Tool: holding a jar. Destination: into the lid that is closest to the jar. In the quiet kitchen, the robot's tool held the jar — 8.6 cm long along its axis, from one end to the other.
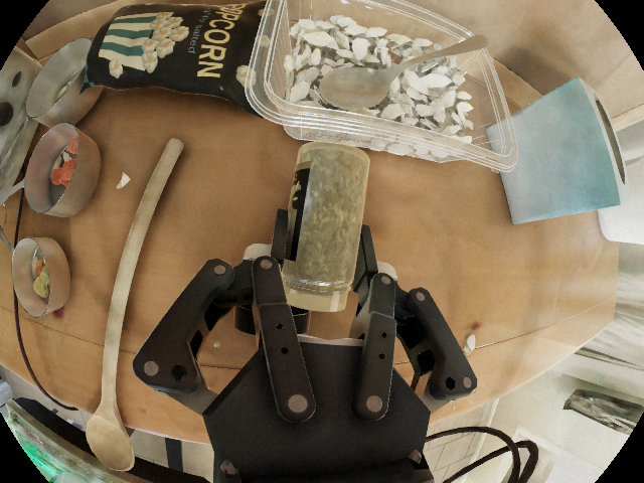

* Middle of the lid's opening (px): [272, 306]
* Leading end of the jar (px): [312, 301]
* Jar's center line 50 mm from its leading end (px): [325, 214]
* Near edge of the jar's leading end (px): [314, 310]
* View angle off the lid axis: 79°
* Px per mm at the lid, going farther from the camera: 0.3
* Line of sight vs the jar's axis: 77°
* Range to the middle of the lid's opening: 14.8 cm
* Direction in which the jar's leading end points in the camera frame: [-0.15, 0.99, -0.02]
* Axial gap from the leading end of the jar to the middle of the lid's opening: 5.9 mm
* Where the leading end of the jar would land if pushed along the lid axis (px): [311, 311]
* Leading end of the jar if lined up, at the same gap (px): [273, 296]
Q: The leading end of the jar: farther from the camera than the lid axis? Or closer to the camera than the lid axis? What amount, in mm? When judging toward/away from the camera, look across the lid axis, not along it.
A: Unclear from this view: probably between 13.0 mm closer and 0.0 mm. A closer look or another angle would help.
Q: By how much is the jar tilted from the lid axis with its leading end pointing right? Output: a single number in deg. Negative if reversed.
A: -1
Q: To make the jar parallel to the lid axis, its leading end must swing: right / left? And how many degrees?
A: Right, 1°
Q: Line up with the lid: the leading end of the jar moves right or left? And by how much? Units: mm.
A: Left, 22.1 mm
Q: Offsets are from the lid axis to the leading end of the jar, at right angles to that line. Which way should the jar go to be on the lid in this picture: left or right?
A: left
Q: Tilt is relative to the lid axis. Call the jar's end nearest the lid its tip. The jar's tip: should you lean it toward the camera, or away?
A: toward
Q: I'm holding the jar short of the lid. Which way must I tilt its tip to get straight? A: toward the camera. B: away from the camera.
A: A
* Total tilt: 5°
